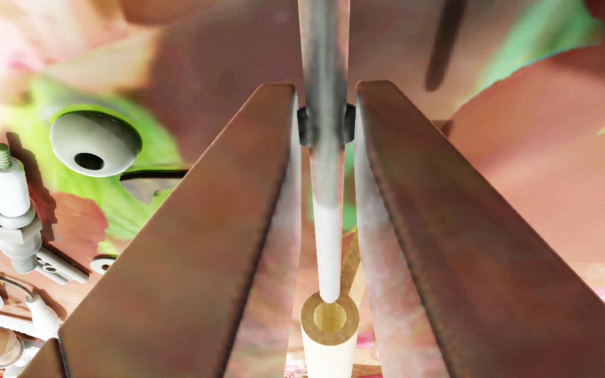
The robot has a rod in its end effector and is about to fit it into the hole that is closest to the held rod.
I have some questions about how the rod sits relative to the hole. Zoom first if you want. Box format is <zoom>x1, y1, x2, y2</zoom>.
<zoom>250, 220, 400, 370</zoom>
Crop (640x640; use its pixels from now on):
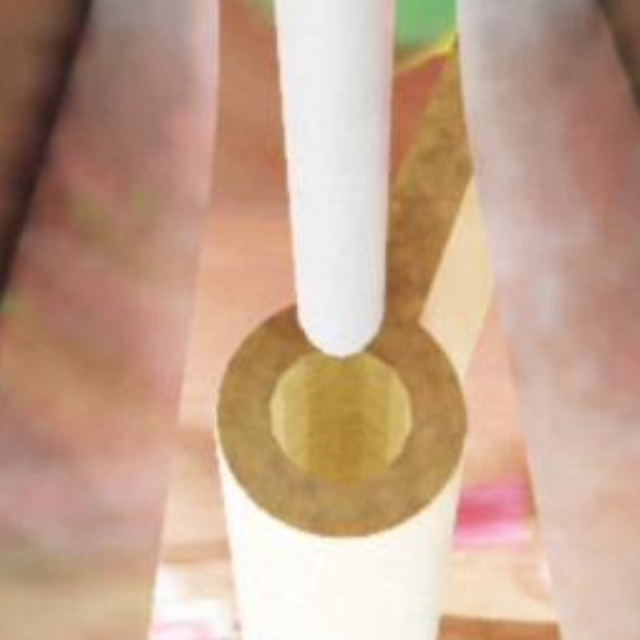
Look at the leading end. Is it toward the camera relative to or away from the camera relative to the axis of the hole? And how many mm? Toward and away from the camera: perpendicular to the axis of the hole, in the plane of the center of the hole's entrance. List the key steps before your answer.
Leading end at (340, 332), hole at (340, 413)
Gap along the axis ≈ 12.6 mm
Pushed straight in, it lands at (340, 412)
Its miss has a component of 1.0 px away from the camera
Scale that way ≈ 16.33 px/mm
Offset = 1.0 / 16.33 = 0.1 mm
=> away, 0.1 mm
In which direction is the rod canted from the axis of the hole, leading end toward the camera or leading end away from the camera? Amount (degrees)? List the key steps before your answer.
Leading end at (340, 332)
30 mm back along its center line: (336, 119)
If it were straight, that would be at (342, 71)
The difference has a component of 47.8 px toward the camera
At about 20.8 px/mm, that's 47.8 / 20.8 = 2.3 mm
Its rear end leans asin(2.3 / 30) = 4° that way, so its leading end points away from the camera
=> away, 4°
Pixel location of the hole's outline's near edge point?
(340, 483)
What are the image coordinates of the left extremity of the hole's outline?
(270, 411)
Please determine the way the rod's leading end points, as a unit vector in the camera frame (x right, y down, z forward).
[0.05, 0.49, 0.87]
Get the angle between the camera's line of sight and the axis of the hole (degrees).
20°
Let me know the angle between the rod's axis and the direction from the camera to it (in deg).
17°
